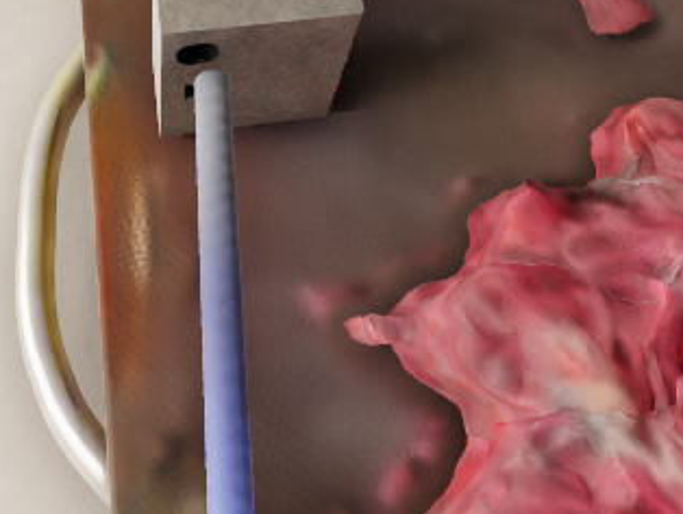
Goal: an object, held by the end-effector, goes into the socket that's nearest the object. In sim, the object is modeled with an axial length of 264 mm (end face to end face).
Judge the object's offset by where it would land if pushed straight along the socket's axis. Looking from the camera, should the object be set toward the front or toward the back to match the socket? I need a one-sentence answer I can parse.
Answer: It should be set toward the back.

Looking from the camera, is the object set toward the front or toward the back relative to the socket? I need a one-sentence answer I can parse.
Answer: It is set toward the front.

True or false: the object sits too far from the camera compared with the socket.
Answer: False

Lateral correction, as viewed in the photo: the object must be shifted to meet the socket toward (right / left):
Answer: Left

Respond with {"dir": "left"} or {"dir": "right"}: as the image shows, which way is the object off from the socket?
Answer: {"dir": "right"}

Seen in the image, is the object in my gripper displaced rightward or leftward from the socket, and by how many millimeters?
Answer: Rightward, 2.3 mm

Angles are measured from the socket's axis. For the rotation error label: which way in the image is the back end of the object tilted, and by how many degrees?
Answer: Left, 5°

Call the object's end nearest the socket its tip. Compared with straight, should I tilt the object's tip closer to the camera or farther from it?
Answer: Closer to the camera.

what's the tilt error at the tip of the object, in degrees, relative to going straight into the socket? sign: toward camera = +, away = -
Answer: -8°
